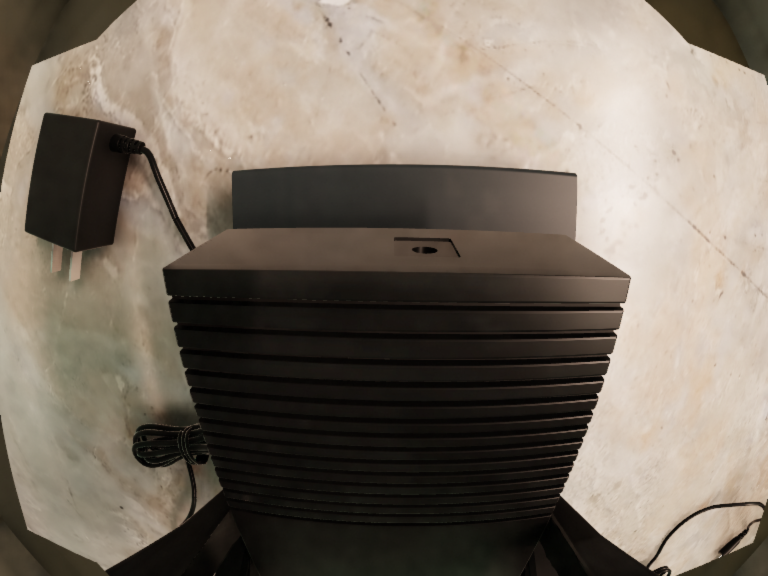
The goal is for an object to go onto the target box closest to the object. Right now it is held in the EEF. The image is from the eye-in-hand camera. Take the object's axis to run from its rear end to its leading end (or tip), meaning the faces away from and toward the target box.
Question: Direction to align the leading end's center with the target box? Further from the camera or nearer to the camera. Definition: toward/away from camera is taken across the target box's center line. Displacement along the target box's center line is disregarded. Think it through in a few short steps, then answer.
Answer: Leading end at (390, 486), target box at (404, 426)
Gap along the axis ≈ 22.5 mm
Pushed straight on, it lands at (391, 441)
Its miss has a component of 15.1 px further from the camera
Scale that way ≈ 2.56 px/mm
Offset = 15.1 / 2.56 = 5.9 mm
=> Nearer
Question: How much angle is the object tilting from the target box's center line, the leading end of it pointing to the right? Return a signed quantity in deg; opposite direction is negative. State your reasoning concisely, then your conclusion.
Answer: Leading end at (390, 486)
20 mm back along its center line: (389, 546)
If it were straight, that would be at (390, 538)
The difference has a component of 1.1 px to the left
At about 4.25 px/mm, that's 1.1 / 4.25 = 0.3 mm
Its rear end leans asin(0.3 / 20) = 1° that way, so its leading end points to the right
=> 1
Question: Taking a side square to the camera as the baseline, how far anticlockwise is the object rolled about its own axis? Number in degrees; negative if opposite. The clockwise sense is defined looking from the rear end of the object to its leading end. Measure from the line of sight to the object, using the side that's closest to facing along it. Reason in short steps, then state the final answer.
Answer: Across its leading end, its midline runs from (271, 478) to (509, 482)
Square to the camera, that would run from (272, 478) to (509, 481)
So it's rolled about 1° clockwise
=> -1
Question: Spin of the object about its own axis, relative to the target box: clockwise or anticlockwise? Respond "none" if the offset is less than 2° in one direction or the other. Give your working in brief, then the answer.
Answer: Across its leading end, its midline runs from (271, 478) to (509, 482)
Matched to the target box, that would run from (272, 479) to (510, 481)
So it's rolled about 1° clockwise
=> none
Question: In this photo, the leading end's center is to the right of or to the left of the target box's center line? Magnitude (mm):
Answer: 4.3 mm left
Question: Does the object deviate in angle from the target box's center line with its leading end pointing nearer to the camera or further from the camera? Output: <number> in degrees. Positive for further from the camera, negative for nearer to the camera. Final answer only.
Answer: -9
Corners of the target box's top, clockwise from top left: (229, 169), (578, 172), (514, 566), (282, 567)
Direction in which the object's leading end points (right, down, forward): [0.03, -0.36, 0.93]
